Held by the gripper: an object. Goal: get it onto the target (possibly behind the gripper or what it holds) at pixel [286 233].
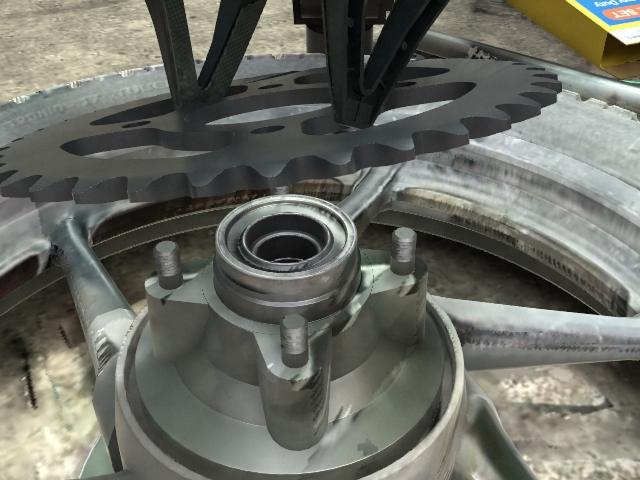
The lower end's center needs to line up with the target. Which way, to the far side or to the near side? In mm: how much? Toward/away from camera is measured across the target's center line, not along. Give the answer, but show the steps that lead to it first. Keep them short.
Lower end at [272, 121], target at [286, 233]
Gap along the axis ≈ 48.6 mm
Pushed straight on, it lands at [277, 233]
Its miss has a component of 0.5 px to the far side
Scale that way ≈ 1.54 px/mm
Offset = 0.5 / 1.54 = 0.3 mm
Final answer: Near side, 0.3 mm

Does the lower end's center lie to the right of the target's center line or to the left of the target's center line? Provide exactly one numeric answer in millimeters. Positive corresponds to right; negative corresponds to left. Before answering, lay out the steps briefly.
Lower end at [272, 121], target at [286, 233]
Gap along the axis ≈ 48.6 mm
Pushed straight on, it lands at [277, 233]
Its miss has a component of 8.7 px left
Scale that way ≈ 2.59 px/mm
Offset = 8.7 / 2.59 = 3.4 mm
Final answer: -3.4

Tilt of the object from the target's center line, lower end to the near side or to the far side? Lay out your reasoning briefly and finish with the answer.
Lower end at [272, 121]
10 mm back along its center line: [267, 93]
If it were straight, that would be at [270, 95]
The difference has a component of 4.1 px to the far side
At about 1.32 px/mm, that's 4.1 / 1.32 = 3.1 mm
Its upper end leans asin(3.1 / 10) = 18° that way, so its lower end points to the near side
Final answer: Near side

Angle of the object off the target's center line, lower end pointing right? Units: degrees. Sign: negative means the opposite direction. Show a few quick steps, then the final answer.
Lower end at [272, 121]
10 mm back along its center line: [267, 93]
If it were straight, that would be at [270, 95]
The difference has a component of 3.3 px left
At about 2.92 px/mm, that's 3.3 / 2.92 = 1.1 mm
Its upper end leans asin(1.1 / 10) = 6° that way, so its lower end points right
Final answer: 6
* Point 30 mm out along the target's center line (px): [283, 167]
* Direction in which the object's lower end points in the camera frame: [0.14, 0.94, 0.32]
